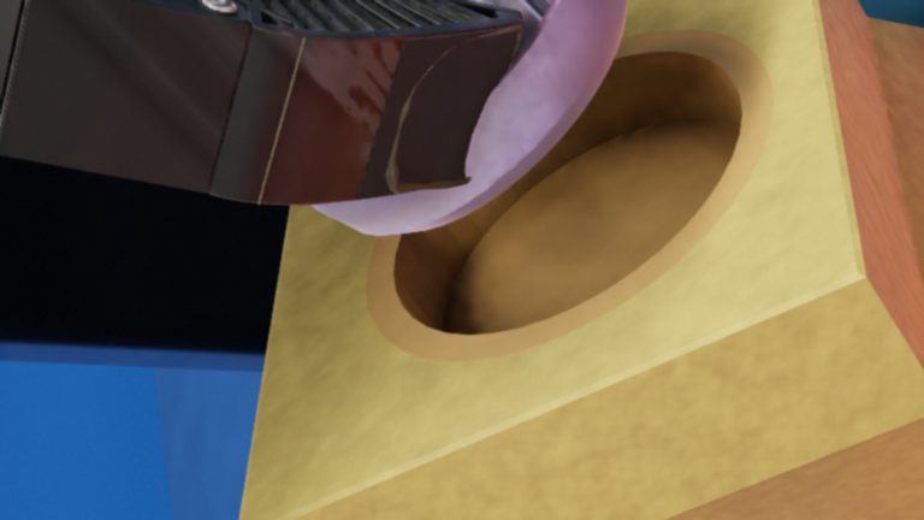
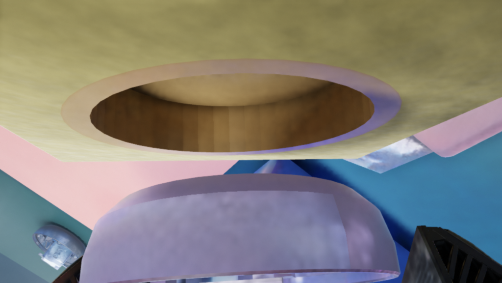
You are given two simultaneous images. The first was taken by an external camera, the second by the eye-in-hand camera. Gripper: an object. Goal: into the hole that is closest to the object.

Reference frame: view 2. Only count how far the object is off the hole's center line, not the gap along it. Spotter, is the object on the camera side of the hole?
Yes
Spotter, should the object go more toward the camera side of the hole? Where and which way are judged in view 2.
No
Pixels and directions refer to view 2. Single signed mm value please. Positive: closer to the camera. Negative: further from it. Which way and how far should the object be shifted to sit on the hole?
-0.7
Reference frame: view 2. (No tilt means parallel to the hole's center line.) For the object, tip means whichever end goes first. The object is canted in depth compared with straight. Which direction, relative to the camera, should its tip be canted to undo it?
Toward the camera
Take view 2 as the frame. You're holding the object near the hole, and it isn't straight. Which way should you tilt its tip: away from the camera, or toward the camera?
toward
